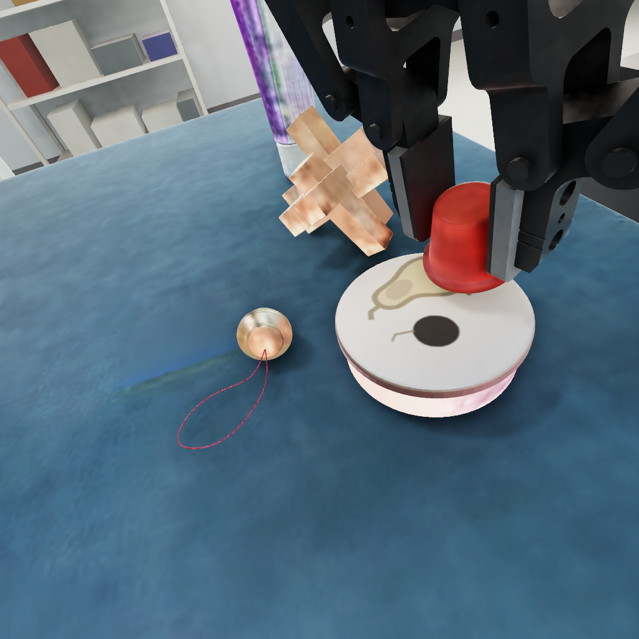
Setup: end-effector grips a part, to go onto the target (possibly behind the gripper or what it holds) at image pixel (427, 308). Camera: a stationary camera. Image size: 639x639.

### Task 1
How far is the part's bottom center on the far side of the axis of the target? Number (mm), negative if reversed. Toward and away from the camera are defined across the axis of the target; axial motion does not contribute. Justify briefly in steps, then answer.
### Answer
Bottom at (469, 258), target at (427, 308)
Gap along the axis ≈ 10.5 mm
Pushed straight on, it lands at (466, 279)
Its miss has a component of 30.9 px to the far side
Scale that way ≈ 1.78 px/mm
Offset = 30.9 / 1.78 = 17.4 mm
Answer: 17.4
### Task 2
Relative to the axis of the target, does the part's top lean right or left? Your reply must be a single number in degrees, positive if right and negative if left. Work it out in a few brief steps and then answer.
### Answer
Bottom at (469, 258)
20 mm back along its center line: (468, 217)
If it were straight, that would be at (475, 210)
The difference has a component of 6.3 px left
At about 3.23 px/mm, that's 6.3 / 3.23 = 2.0 mm
Its top leans asin(2.0 / 20) = 6° that way, so its bottom points right
Answer: -6
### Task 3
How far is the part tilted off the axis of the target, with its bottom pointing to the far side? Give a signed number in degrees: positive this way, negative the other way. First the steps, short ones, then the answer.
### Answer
If it were straight, the part would be seen about 52° from end-on
It's seen about 42° from end-on
Its top leans 52 - 42 = 10° to the near side, so its bottom points to the far side
Answer: 10
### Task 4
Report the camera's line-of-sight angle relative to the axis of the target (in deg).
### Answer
45 degrees
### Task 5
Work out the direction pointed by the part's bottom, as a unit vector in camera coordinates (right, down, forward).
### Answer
[0.33, 0.55, 0.77]
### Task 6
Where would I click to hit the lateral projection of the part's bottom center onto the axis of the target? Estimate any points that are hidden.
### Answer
(428, 287)
